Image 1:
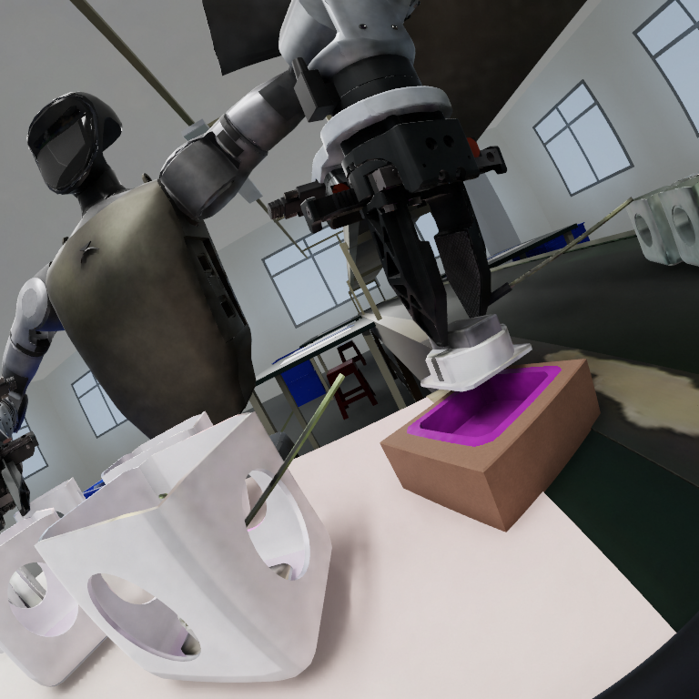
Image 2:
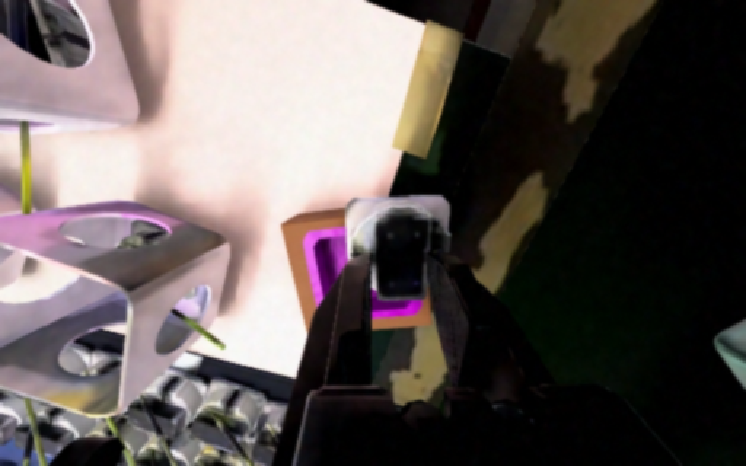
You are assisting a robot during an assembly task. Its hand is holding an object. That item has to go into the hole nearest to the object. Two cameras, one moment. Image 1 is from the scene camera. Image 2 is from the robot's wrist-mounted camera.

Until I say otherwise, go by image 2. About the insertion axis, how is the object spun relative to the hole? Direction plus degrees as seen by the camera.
CW 6.2°
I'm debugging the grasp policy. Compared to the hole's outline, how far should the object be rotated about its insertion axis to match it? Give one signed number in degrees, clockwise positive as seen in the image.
-6.2°
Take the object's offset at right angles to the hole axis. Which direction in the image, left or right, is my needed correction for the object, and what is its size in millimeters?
Left, 17 mm
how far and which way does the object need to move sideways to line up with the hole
17 mm left
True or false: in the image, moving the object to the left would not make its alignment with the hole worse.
True
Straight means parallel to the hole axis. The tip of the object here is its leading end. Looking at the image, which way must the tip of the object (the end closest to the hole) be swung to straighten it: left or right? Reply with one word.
right
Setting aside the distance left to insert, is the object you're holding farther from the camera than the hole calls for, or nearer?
Nearer
